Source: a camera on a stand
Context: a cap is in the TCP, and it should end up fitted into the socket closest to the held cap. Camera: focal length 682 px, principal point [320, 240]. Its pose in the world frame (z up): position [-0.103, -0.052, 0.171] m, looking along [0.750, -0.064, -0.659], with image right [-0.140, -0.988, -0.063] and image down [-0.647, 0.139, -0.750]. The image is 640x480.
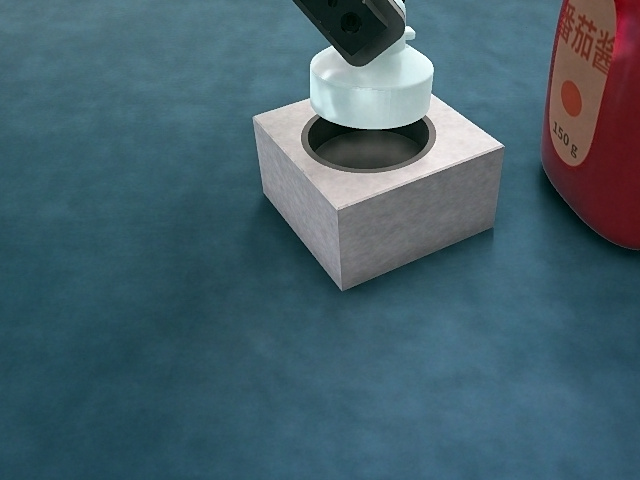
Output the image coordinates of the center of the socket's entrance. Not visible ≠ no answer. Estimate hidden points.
[368, 133]
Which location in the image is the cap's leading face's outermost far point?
[368, 79]
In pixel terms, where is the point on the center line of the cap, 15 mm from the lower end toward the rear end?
[371, 62]
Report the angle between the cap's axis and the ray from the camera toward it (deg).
66°
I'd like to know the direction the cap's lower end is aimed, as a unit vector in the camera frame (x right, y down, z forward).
[-0.01, 0.81, 0.58]
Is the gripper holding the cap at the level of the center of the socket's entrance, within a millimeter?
no
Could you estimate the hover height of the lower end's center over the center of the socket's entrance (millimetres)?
11.2 mm
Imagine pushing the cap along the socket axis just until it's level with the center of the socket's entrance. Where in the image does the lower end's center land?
[370, 130]
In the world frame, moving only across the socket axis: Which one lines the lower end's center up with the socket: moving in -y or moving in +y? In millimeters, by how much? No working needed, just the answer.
+y, 1.1 mm
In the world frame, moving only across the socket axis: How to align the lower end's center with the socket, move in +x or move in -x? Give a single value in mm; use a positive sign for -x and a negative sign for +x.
2.0
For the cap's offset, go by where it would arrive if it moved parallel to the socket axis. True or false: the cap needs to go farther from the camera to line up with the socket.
False
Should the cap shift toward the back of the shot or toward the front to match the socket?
Toward the front
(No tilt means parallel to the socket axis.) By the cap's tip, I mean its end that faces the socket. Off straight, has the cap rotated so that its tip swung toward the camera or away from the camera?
Toward the camera
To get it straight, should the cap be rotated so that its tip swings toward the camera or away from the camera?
Away from the camera
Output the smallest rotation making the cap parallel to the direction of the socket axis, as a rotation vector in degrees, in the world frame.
[-5, -5, 0]
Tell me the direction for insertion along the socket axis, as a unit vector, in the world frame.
[0.00, 0.00, -1.00]
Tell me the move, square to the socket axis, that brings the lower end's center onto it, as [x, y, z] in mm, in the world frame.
[-2.0, 1.1, 0.0]
